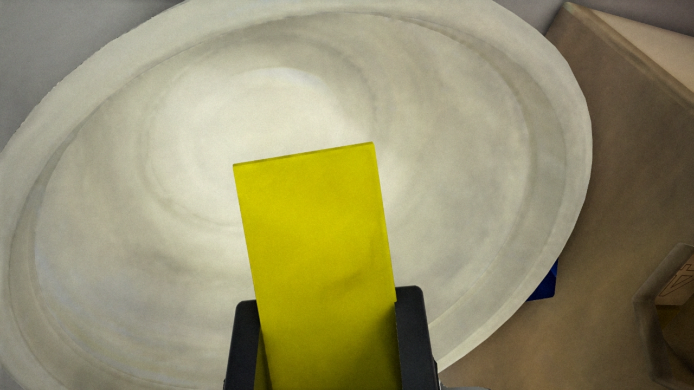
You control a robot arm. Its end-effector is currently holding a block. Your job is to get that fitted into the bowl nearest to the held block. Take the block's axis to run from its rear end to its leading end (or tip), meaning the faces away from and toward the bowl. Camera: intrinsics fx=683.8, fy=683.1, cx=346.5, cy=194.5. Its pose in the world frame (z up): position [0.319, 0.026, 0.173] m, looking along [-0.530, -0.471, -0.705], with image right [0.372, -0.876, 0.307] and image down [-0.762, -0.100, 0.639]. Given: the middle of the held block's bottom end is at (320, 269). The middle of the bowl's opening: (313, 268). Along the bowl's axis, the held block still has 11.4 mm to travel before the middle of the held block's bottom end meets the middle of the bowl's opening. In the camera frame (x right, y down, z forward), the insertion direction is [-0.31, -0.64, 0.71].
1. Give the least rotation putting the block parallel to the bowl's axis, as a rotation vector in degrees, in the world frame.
[12, -8, 0]

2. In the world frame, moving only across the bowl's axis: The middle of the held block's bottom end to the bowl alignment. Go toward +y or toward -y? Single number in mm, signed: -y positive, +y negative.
6.0

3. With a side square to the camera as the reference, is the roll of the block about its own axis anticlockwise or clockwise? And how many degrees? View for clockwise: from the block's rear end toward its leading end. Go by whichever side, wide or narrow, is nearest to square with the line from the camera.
3.2° clockwise

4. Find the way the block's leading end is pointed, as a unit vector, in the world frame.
[-0.14, -0.22, -0.97]

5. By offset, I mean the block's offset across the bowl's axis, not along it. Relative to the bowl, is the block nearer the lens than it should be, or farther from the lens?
Nearer

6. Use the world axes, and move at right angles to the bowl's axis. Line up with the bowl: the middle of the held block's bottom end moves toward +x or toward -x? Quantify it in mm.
10.9 mm -x

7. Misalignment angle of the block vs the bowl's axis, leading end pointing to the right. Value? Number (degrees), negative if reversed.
5.4

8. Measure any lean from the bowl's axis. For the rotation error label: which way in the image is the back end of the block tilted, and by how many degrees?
Left, 5.4°

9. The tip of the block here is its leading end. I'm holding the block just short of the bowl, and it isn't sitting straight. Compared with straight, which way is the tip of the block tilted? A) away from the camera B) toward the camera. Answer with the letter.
A

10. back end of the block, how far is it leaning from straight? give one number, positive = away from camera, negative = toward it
-13.9°
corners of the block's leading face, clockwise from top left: (232, 163), (373, 141), (391, 354), (276, 375)
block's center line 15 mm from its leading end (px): (329, 310)
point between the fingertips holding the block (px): (333, 322)
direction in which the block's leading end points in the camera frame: [-0.16, -0.49, 0.86]
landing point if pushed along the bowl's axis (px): (307, 235)
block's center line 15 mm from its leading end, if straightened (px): (340, 319)
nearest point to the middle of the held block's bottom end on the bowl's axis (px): (326, 302)
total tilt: 14.9°
